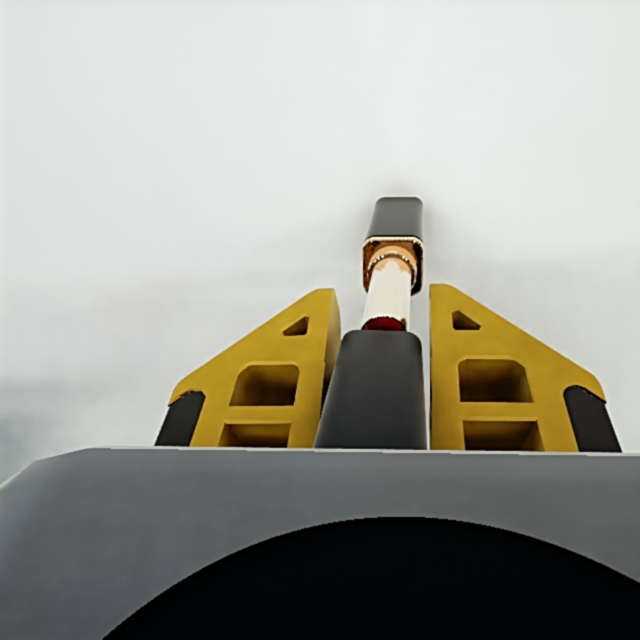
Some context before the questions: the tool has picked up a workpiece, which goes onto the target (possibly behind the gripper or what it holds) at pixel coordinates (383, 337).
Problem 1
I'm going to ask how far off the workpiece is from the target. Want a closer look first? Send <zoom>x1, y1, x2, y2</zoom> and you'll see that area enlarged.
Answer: <zoom>240, 230, 510, 500</zoom>
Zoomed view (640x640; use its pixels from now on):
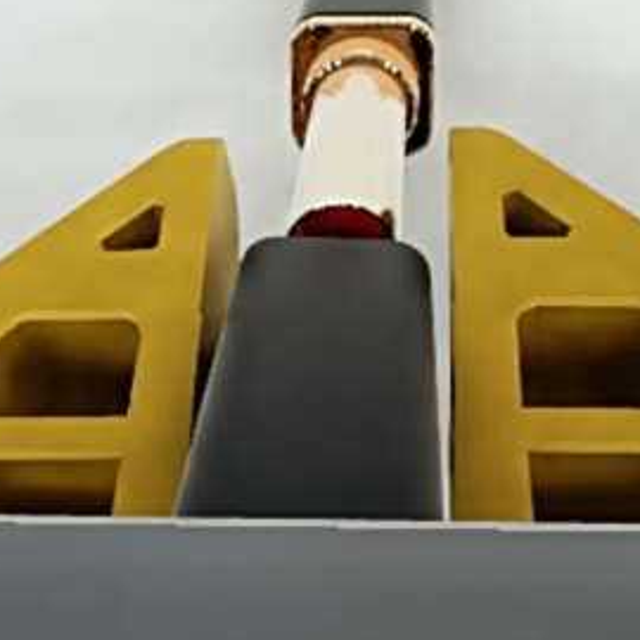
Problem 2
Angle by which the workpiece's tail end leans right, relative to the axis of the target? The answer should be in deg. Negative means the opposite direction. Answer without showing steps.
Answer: 1
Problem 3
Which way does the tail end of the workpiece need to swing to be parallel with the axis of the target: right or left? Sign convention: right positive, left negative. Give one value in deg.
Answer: -1
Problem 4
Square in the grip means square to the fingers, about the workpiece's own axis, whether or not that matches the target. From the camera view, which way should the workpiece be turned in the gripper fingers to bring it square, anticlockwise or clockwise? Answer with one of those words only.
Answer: anticlockwise
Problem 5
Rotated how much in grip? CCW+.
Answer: -3°
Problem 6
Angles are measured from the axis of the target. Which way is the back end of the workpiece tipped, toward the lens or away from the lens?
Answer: Toward the lens
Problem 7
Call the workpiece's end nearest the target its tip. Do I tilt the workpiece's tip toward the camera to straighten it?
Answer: Yes.
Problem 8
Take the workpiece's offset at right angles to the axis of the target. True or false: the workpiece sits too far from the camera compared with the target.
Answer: True
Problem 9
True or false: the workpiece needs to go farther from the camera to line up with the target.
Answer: False
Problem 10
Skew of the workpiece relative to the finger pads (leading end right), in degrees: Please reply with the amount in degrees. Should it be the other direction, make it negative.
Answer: 0
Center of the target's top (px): (340, 254)
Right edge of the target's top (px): (399, 262)
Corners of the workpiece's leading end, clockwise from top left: (239, 234), (433, 241), (424, 415), (238, 404)
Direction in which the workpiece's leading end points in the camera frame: [0.13, -0.35, 0.93]
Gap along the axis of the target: 3.5 mm
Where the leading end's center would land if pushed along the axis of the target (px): (335, 304)
